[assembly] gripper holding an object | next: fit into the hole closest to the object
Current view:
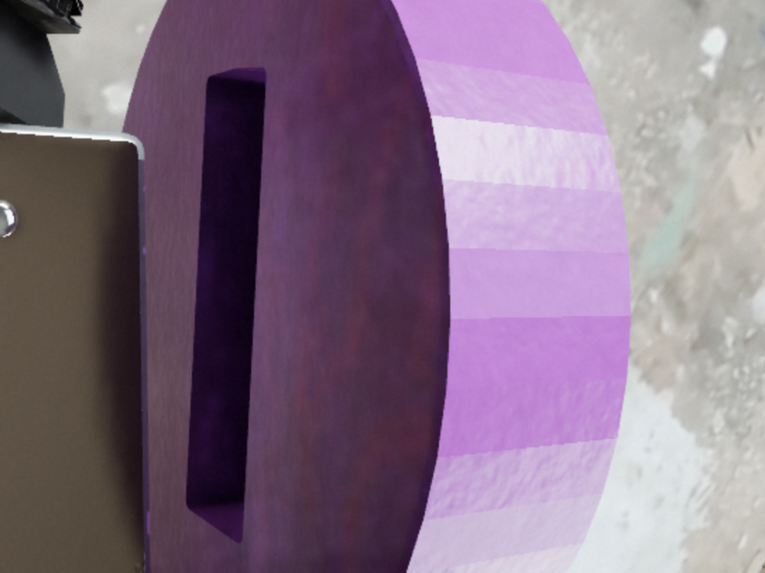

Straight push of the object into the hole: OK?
Not yet. Swing the object's tail end 3° away from the camera, pivoting on its leading end. Turn it 8° clockwise, as seen from its tail end. Shift the object 12 mm up in the image and 3 mm towards the camera. Then slide it straight in.
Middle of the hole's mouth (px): (223, 298)
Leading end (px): (132, 368)
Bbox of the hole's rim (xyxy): [185, 63, 266, 546]
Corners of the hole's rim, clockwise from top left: (206, 73), (266, 63), (242, 546), (185, 506)
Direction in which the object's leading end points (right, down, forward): [0.78, 0.02, 0.63]
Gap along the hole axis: 16 mm
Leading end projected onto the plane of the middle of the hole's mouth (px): (218, 365)
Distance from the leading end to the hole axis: 12 mm
